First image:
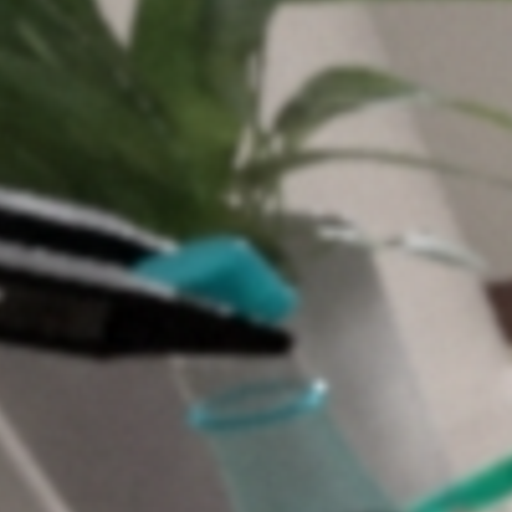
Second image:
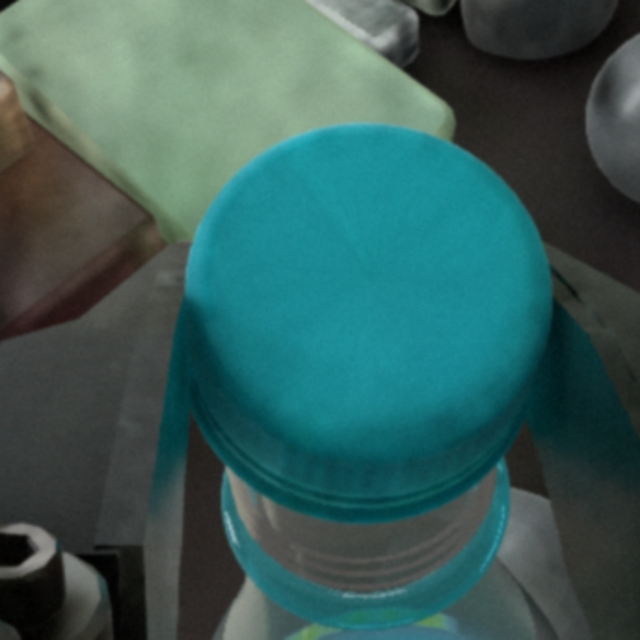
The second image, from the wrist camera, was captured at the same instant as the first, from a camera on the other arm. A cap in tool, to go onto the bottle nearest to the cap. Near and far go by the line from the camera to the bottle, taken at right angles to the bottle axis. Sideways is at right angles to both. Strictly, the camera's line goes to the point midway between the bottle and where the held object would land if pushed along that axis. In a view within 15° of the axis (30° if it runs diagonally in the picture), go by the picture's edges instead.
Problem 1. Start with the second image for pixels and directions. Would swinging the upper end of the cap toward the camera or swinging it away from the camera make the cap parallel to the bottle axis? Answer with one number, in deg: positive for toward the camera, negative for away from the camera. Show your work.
Leading end at [358, 351]
10 mm back along its center line: [365, 310]
If it were straight, that would be at [352, 287]
The difference has a component of 21.8 px toward the camera
At about 9.61 px/mm, that's 21.8 / 9.61 = 2.3 mm
Its upper end leans asin(2.3 / 10) = 13° that way, so its leading end points away from the camera
Answer: -13
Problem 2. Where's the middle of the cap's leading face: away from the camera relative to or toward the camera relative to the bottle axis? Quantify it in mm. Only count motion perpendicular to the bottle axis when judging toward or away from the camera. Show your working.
The second image: leading end at [358, 351], bottle at [358, 413]
The first image: leading end at [231, 324], bottle at [229, 348]
Let g be the gap along the axis, d the offset away from the second image's camera, and s the offset to the right in the second image
s ≈ 0.5 mm
In the second image it looks 5.6 mm out along the axis: 0.51 g + 0.86 d = 5.6
In the first image it looks 5.7 mm out along the axis: 0.97 g - 0.01 d - 0.26 s = 5.7
Solving: g = 6.0 mm, d = 2.9 mm
Answer: away, 2.9 mm
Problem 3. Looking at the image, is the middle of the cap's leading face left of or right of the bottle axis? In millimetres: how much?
right, 0.5 mm
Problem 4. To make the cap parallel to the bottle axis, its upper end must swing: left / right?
left
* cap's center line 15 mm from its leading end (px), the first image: [185, 273]
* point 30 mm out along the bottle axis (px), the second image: [340, 211]
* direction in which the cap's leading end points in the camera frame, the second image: [-0.02, 0.40, 0.92]
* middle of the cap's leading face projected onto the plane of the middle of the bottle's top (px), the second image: [360, 386]
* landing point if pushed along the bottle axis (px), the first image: [242, 346]
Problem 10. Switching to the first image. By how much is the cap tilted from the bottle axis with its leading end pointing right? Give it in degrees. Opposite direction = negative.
13
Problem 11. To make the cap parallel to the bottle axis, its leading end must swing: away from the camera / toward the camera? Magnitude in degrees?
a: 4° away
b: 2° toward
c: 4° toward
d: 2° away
c
